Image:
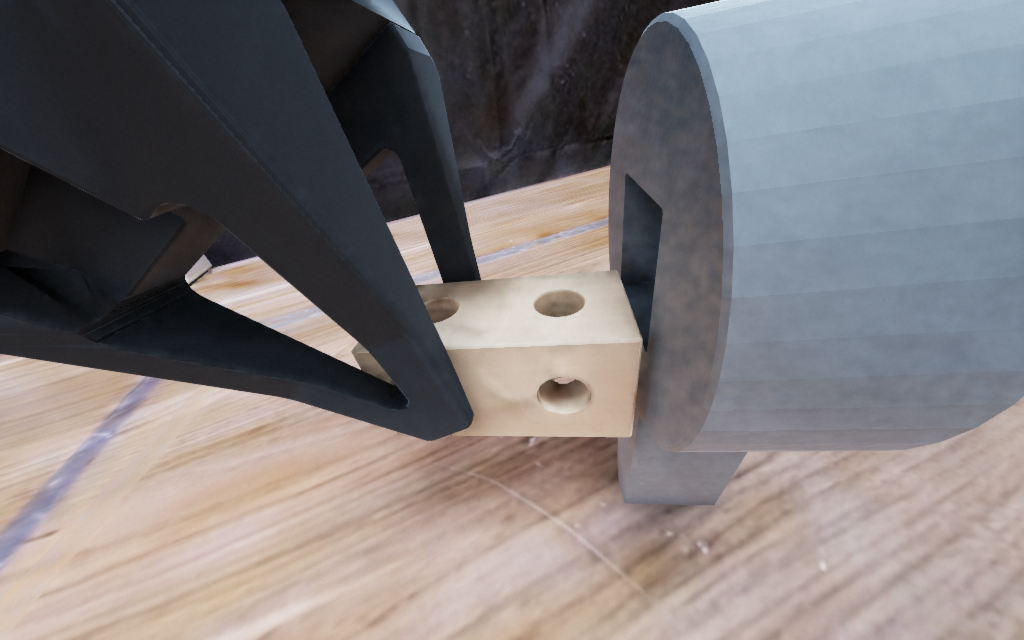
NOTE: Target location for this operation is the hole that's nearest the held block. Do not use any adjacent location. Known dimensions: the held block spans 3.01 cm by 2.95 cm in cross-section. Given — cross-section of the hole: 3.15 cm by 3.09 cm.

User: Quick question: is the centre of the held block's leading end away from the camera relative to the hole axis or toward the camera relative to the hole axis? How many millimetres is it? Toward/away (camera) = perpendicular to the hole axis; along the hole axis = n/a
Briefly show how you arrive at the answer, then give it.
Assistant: Leading end at [624, 349], hole at [635, 258]
Gap along the axis ≈ 3.0 mm
Pushed straight in, it lands at [637, 349]
Its miss has a component of 4.3 px away from the camera
Scale that way ≈ 0.95 px/mm
Offset = 4.3 / 0.95 = 4.5 mm
So: 4.5 mm away
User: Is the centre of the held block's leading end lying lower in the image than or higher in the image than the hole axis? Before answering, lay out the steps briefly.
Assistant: Leading end at [624, 349], hole at [635, 258]
Gap along the axis ≈ 3.0 mm
Pushed straight in, it lands at [637, 349]
Its miss has a component of 90.5 px down in the image
Scale that way ≈ 4.19 px/mm
Offset = 90.5 / 4.19 = 21.6 mm
So: Lower
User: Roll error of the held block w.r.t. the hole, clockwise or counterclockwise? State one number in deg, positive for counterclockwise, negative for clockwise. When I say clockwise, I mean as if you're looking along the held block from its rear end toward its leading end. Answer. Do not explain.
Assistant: 1
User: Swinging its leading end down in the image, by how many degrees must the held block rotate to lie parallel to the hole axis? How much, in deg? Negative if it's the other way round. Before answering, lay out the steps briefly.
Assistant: Leading end at [624, 349]
30 mm back along its center line: [506, 354]
If it were straight, that would be at [506, 356]
The difference has a component of 2.2 px up in the image
At about 3.78 px/mm, that's 2.2 / 3.78 = 0.6 mm
Its rear end leans asin(0.6 / 30) = 1° that way, so its leading end points down in the image
So: -1
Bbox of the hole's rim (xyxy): [620, 171, 663, 354]
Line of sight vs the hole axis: 78°
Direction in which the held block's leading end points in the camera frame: [0.98, -0.05, -0.17]
